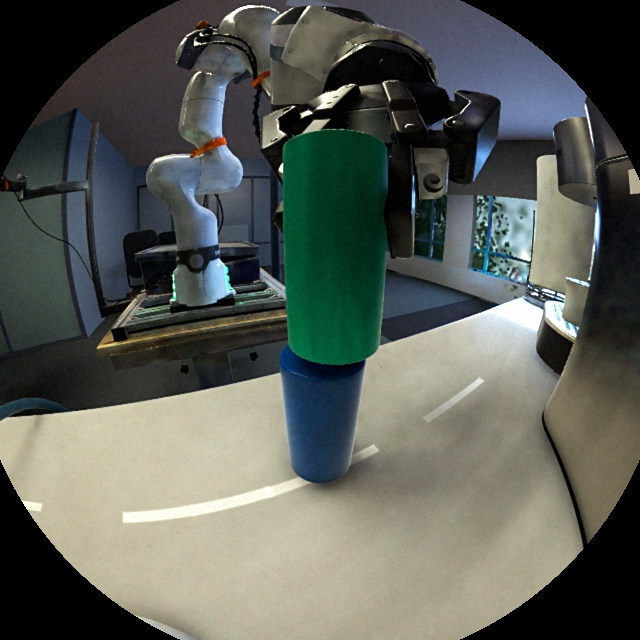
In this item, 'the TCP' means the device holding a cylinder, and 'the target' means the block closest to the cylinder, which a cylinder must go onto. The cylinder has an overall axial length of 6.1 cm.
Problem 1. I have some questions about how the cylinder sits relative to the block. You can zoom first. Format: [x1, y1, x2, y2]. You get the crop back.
[160, 80, 510, 430]
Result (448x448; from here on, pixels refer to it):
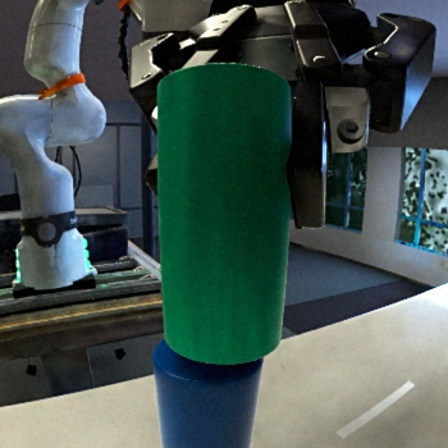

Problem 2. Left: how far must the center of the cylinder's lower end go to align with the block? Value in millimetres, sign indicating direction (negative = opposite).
3.7

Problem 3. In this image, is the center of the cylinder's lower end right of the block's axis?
Yes

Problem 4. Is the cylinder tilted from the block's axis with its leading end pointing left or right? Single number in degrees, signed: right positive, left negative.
1.1
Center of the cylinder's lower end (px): (222, 335)
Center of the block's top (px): (208, 350)
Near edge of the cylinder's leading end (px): (223, 365)
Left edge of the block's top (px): (153, 348)
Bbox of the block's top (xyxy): [152, 326, 263, 383]
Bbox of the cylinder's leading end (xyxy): [164, 313, 280, 365]
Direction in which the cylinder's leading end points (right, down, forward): [0.01, 0.93, 0.36]
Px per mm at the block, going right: 3.8
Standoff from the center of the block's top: 5.3 mm
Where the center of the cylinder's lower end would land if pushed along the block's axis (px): (221, 353)
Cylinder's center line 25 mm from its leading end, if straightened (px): (226, 237)
